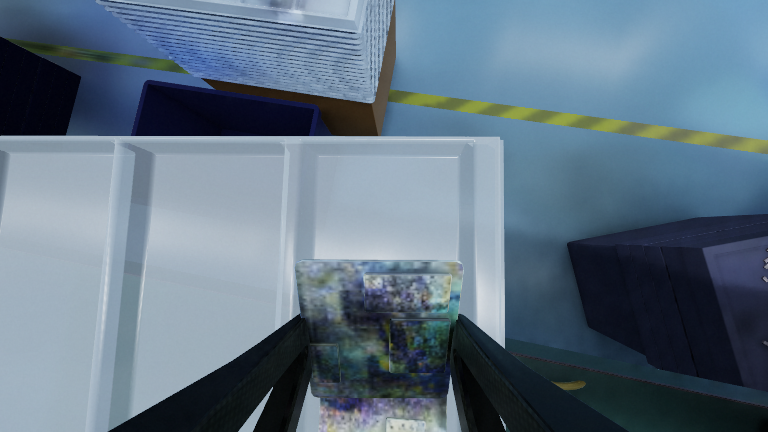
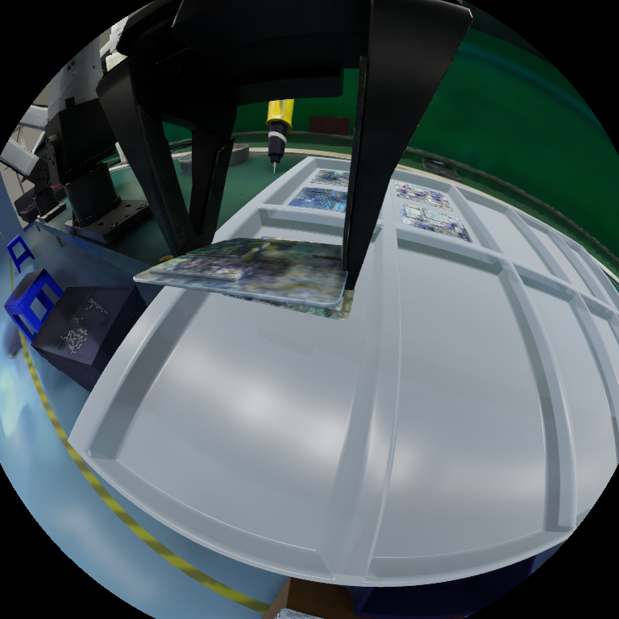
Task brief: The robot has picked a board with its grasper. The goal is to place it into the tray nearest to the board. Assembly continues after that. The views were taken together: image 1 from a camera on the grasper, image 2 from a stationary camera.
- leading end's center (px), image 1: (379, 335)
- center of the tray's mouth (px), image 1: (381, 314)
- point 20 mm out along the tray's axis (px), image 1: (377, 332)
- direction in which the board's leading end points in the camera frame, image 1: [0.00, -0.32, 0.95]
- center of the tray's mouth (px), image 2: (270, 303)
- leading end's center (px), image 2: (263, 257)
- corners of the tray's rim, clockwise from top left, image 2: (257, 207), (383, 224), (334, 578), (82, 452)
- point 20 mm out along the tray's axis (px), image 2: (265, 262)
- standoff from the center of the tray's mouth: 2.1 cm
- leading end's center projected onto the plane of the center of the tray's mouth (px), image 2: (269, 301)
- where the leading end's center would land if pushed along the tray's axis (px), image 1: (382, 315)
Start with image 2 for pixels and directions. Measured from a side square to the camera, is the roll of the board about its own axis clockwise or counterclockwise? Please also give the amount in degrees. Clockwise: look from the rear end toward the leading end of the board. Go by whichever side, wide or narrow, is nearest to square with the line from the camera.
23 degrees clockwise
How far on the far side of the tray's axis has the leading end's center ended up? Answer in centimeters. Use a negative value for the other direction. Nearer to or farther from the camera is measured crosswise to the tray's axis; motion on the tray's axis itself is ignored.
0.1
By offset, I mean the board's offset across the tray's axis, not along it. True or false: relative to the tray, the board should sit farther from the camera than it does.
False
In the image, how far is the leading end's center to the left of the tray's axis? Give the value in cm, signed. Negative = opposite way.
0.1
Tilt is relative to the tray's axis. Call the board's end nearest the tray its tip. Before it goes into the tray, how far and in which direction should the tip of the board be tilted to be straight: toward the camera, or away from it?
22° away from the camera
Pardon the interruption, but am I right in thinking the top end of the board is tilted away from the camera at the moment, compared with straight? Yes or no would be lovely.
Yes
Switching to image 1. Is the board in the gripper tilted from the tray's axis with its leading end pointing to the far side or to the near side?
near side
